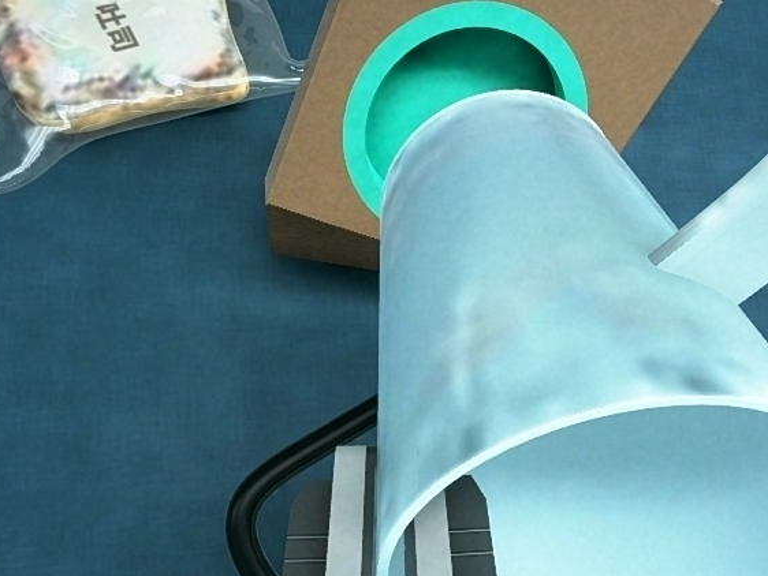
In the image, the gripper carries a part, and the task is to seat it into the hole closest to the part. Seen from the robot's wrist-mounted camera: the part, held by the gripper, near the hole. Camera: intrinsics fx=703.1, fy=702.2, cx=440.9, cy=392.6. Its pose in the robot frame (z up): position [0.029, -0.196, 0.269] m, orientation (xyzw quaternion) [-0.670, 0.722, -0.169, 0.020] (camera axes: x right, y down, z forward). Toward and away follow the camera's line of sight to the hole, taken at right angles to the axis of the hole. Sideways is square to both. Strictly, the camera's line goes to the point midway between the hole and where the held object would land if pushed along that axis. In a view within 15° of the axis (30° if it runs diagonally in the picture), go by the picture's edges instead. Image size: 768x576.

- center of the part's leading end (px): (498, 207)
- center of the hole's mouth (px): (467, 137)
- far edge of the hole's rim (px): (503, 215)
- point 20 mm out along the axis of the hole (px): (481, 167)
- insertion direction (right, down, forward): [-0.19, -0.70, 0.69]
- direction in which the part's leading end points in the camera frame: [-0.12, -0.72, 0.68]
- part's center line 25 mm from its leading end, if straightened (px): (524, 262)
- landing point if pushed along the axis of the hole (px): (461, 127)
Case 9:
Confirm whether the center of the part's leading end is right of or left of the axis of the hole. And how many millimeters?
0.5 mm left
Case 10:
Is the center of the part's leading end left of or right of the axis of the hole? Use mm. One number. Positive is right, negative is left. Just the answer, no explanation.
-0.5
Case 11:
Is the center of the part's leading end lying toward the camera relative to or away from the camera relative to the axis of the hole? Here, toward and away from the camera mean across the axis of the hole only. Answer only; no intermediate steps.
toward
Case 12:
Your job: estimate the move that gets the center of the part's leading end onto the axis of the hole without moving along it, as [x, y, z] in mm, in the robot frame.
[-1.5, -2.4, -2.6]
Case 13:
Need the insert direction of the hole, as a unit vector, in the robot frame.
[0.87, 0.00, -0.50]
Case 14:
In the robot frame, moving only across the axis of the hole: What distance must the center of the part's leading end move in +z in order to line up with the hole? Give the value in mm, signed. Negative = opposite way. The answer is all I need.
-2.6
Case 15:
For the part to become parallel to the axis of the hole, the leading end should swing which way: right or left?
left
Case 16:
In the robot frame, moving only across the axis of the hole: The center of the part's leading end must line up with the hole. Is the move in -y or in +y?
-y
